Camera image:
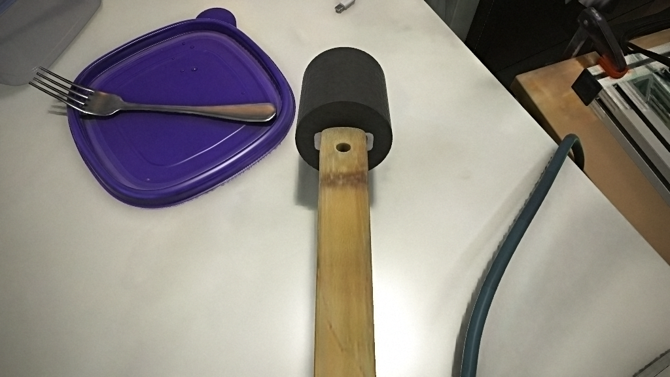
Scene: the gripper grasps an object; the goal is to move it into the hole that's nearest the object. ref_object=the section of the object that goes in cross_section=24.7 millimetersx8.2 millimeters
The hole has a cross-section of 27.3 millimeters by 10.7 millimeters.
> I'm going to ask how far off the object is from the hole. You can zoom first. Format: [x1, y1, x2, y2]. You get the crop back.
[260, 60, 430, 230]
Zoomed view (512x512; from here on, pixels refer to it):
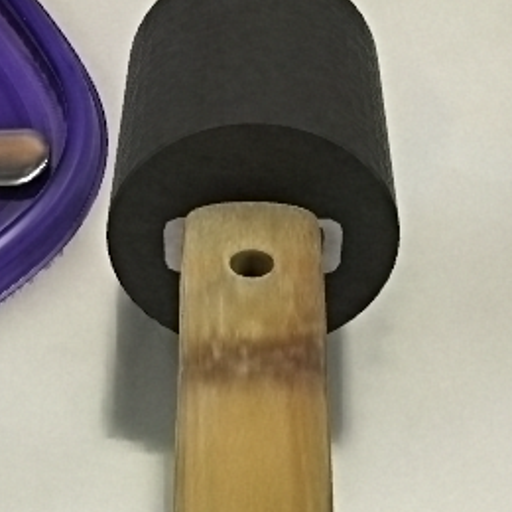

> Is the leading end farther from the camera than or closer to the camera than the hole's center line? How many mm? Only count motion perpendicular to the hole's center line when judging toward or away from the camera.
closer, 10.0 mm

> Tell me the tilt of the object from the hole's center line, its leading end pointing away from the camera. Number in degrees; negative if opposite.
1

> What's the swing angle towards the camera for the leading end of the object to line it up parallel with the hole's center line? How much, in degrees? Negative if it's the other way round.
1

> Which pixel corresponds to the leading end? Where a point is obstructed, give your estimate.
(250, 215)

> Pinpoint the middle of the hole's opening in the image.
(252, 246)

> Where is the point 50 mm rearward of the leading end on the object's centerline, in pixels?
(251, 407)

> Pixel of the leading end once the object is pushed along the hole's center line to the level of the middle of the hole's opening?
(250, 204)

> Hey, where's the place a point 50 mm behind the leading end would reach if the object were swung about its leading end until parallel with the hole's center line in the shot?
(249, 411)
